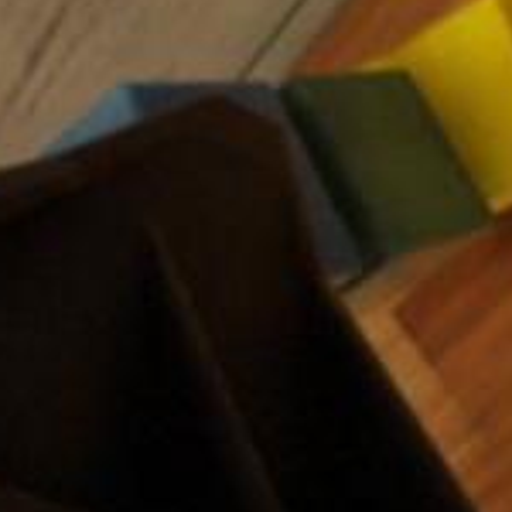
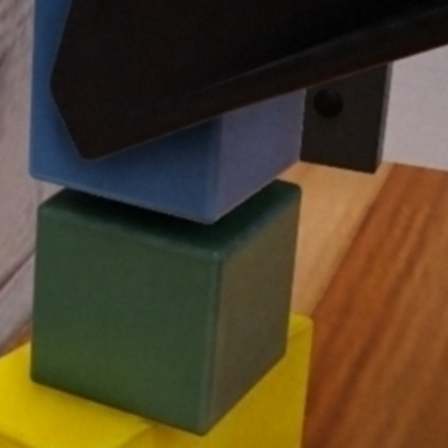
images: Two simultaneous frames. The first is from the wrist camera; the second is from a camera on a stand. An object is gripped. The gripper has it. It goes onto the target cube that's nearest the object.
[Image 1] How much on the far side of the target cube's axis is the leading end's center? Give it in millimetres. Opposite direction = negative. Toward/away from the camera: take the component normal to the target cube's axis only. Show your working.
Image 1: leading end at [247, 223], target cube at [273, 218]
Image 2: leading end at [165, 171], target cube at [172, 193]
Let g be the gap along the axis, d the offset away from image 1's camera, and s the offset downward in image 1
s ≈ 0.0 mm
In image 1 it looks 3.6 mm out along the axis: 0.64 g + 0.77 d = 3.6
In image 2 it looks 2.9 mm out along the axis: 0.91 g - 0.28 d - 0.29 s = 2.9
Solving: g = 3.7 mm, d = 1.6 mm
=> 1.6

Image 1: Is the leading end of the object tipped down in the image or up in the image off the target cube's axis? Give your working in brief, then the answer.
Leading end at [247, 223]
10 mm back along its center line: [198, 230]
If it were straight, that would be at [198, 232]
The difference has a component of 2.4 px up in the image
At about 7.57 px/mm, that's 2.4 / 7.57 = 0.3 mm
Its rear end leans asin(0.3 / 10) = 2° that way, so its leading end points down in the image
=> Down

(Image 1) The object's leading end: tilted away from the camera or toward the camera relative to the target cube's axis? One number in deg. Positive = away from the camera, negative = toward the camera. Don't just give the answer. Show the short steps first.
If it were straight, the object would be seen about 41° from end-on
It's seen about 40° from end-on
Its rear end leans 41 - 40 = 1° toward the camera, so its leading end points away from the camera
=> 1
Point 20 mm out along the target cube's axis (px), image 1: [173, 237]
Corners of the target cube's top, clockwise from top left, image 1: [166, 182], [292, 71], [397, 257], [253, 355]
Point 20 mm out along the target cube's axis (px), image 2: [181, 62]
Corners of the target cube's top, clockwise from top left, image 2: [32, 203], [129, 137], [306, 182], [221, 256]
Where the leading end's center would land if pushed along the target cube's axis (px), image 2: [163, 195]
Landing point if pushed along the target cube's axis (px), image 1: [264, 219]

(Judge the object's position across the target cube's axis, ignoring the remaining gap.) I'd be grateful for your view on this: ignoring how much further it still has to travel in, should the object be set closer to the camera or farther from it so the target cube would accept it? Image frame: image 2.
farther
